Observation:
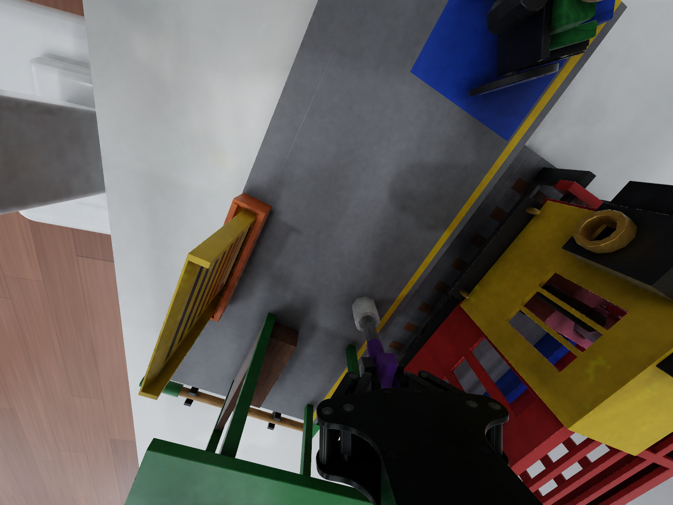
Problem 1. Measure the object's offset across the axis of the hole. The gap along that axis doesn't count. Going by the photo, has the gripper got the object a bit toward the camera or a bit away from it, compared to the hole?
A bit away from the camera, 3 mm.
